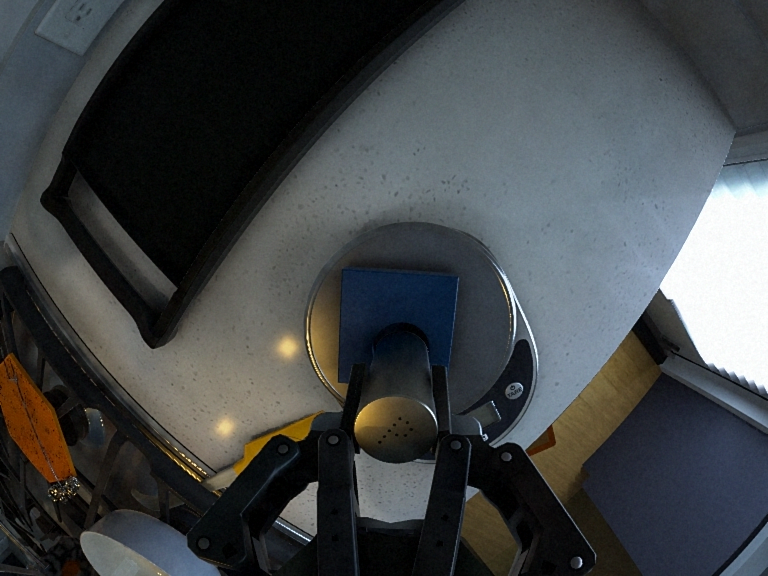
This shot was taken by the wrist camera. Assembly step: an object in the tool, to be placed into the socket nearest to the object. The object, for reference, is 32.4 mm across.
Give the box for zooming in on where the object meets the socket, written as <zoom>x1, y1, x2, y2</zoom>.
<zoom>290, 290, 470, 470</zoom>
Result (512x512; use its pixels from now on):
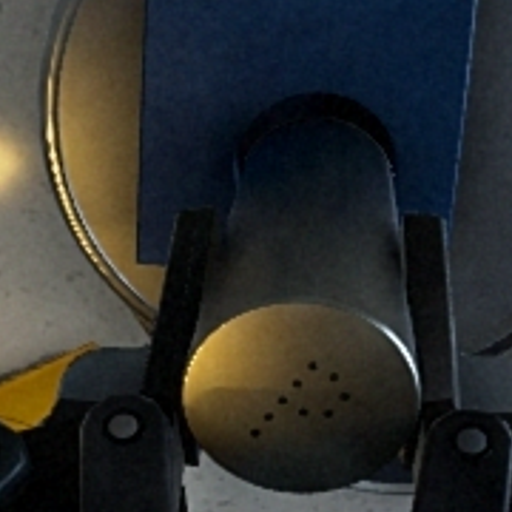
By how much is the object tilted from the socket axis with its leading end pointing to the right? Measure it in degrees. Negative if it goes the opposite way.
3
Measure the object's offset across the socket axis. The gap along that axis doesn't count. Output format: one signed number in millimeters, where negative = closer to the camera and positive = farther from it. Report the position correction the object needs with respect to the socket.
-2.5
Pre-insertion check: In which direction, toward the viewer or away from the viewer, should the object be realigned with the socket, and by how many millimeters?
Toward the viewer, 2.5 mm
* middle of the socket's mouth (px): (316, 171)
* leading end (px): (316, 189)
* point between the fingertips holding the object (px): (311, 246)
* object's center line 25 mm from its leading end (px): (313, 237)
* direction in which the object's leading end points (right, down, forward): [0.07, -0.16, 0.98]
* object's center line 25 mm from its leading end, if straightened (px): (321, 236)
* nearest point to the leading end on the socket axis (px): (316, 178)
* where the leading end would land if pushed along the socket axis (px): (315, 182)
